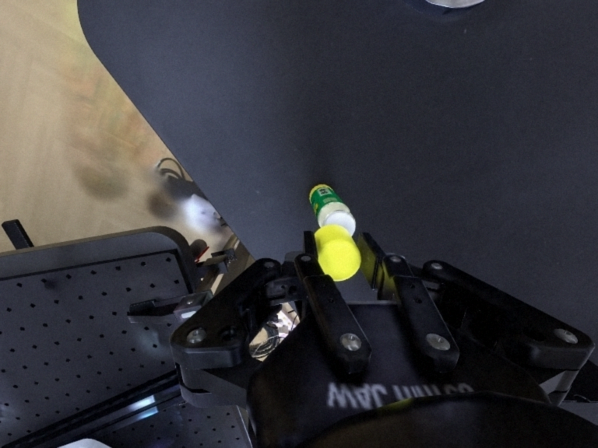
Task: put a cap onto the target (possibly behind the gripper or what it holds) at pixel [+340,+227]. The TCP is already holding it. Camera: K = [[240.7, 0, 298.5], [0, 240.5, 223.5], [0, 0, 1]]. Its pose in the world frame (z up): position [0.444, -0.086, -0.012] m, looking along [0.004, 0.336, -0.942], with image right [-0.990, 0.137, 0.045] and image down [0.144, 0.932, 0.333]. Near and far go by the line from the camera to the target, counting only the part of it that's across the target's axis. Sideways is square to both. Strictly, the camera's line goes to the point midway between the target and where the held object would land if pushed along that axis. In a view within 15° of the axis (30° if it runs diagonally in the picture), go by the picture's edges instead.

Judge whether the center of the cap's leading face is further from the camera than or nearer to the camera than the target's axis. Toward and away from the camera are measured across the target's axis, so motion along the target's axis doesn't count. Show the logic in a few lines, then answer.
Leading end at (331, 243), target at (340, 227)
Gap along the axis ≈ 10.0 mm
Pushed straight on, it lands at (329, 238)
Its miss has a component of 4.6 px further from the camera
Scale that way ≈ 1.15 px/mm
Offset = 4.6 / 1.15 = 4.0 mm
=> further
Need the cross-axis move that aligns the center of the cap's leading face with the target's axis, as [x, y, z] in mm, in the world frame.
[-9.5, -7.5, 0.0]
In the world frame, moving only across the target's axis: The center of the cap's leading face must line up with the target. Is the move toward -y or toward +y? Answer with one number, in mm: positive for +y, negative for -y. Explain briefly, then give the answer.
Move to the right ≈ 11.4 mm, along [-0.94, -0.33, 0.00]
Move further from the camera ≈ -4.0 mm, along [-0.33, 0.94, 0.00]
y: 11.4 × -0.33 + -4.0 × 0.94 = -7.5 mm
=> -7.5
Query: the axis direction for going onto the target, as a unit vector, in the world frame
[0.00, 0.00, -1.00]
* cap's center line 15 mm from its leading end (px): (334, 252)
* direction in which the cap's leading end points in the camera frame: [-0.03, -0.34, 0.94]
